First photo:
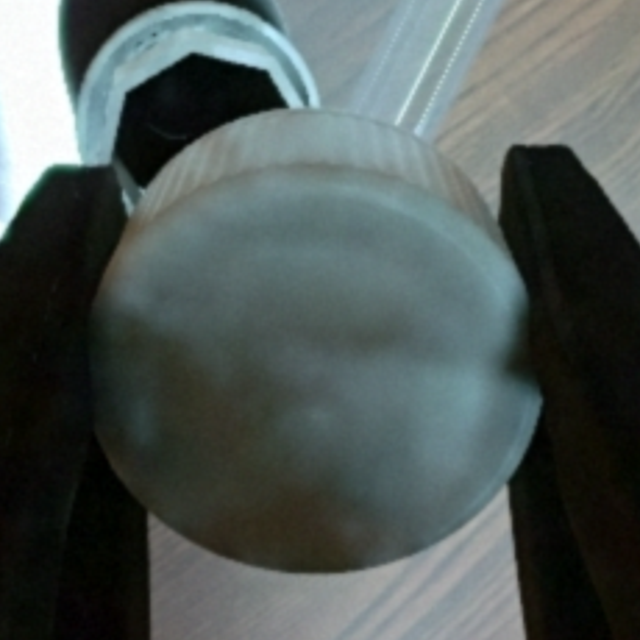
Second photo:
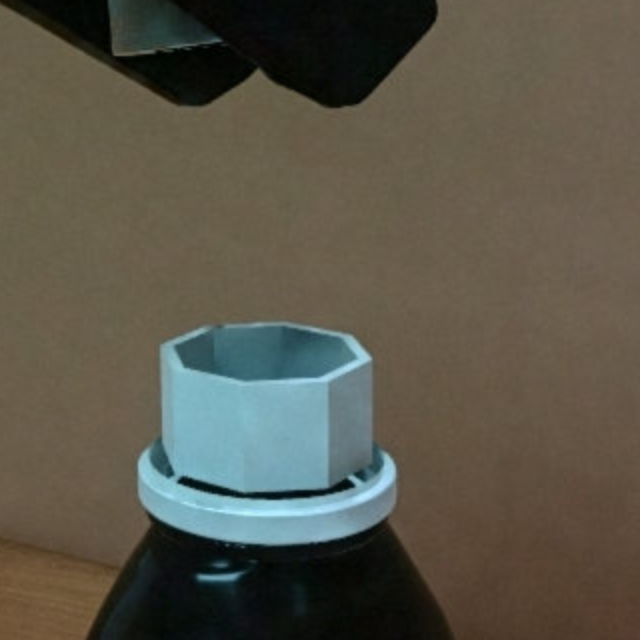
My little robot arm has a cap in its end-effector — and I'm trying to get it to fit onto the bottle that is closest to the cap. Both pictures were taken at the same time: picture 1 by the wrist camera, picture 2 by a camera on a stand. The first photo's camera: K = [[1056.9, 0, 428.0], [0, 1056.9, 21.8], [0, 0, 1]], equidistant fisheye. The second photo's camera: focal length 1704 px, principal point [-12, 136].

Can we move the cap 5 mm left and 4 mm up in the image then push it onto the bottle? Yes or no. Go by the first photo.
No. Swing the cap's rear end 10 deg right, pivoting on its leading end. Then make that move, and push it straight on.
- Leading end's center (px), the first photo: [313, 300]
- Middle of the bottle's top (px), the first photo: [207, 151]
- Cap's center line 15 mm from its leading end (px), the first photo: [313, 390]
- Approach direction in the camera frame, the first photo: [-0.28, -0.09, 0.96]
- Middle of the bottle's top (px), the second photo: [264, 352]
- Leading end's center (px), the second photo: [249, 40]
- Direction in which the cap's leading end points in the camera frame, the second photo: [0.12, 0.99, 0.02]
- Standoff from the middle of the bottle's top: 37 mm
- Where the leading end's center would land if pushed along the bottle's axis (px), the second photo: [253, 368]
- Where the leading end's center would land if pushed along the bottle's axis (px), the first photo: [253, 183]
